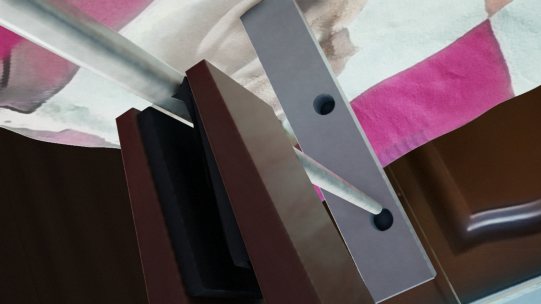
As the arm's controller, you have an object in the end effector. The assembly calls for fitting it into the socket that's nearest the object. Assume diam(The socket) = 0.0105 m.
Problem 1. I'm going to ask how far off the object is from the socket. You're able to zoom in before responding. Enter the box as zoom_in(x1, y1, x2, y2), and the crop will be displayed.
zoom_in(330, 160, 430, 260)
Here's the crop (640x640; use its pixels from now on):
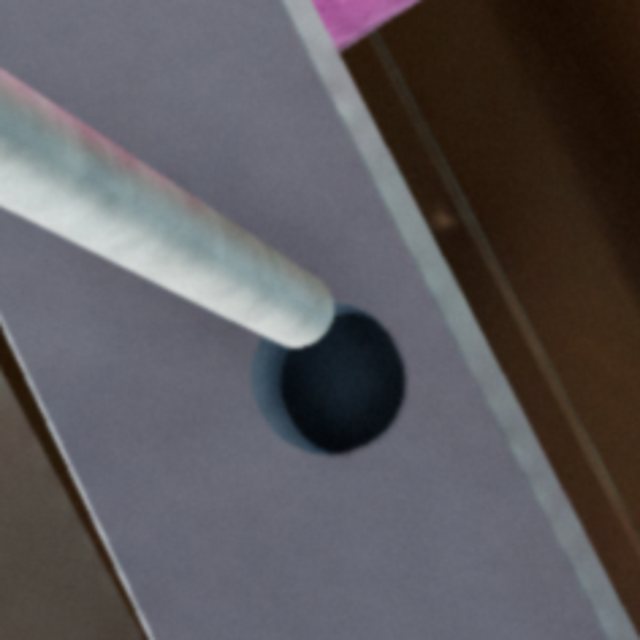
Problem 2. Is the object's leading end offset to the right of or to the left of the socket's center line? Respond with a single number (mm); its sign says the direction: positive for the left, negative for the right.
-2.4
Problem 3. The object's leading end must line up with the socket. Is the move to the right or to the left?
left
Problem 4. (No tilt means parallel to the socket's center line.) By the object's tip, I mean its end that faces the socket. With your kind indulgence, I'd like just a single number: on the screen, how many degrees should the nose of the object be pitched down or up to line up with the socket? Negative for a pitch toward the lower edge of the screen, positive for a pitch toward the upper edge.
+6.8°
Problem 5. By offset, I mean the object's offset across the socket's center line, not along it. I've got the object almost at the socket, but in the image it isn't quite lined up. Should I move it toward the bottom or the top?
bottom
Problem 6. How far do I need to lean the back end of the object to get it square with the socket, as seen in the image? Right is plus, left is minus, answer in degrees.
8.9°
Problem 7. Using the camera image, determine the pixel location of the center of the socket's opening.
(327, 378)
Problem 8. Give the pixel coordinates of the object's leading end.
(301, 312)
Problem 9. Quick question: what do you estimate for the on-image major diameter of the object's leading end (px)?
76 px
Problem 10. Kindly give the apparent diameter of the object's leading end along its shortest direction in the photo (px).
73 px
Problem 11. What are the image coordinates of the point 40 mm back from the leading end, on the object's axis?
(79, 185)
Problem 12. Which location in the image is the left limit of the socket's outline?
(251, 379)
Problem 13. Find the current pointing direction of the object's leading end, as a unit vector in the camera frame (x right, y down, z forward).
[0.45, 0.25, 0.85]
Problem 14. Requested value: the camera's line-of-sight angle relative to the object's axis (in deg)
18.9°
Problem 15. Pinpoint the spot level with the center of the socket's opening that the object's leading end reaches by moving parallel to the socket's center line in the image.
(360, 335)
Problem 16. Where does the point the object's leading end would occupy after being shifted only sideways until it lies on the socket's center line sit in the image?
(264, 361)
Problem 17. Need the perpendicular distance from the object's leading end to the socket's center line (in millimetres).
3.8 mm
